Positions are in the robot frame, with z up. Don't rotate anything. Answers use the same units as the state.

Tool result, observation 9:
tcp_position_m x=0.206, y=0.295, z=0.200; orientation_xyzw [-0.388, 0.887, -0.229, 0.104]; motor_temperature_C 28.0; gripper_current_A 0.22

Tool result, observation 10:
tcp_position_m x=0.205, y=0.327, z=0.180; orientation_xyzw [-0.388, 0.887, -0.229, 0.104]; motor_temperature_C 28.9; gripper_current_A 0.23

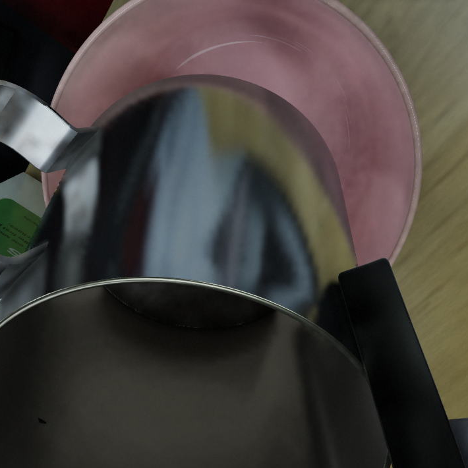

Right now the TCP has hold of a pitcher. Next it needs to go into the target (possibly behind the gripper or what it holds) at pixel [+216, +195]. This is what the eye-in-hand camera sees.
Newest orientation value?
[-0.388, 0.887, -0.229, 0.104]
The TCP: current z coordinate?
0.180
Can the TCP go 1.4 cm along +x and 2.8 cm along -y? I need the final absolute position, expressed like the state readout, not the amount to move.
x=0.219, y=0.299, z=0.180
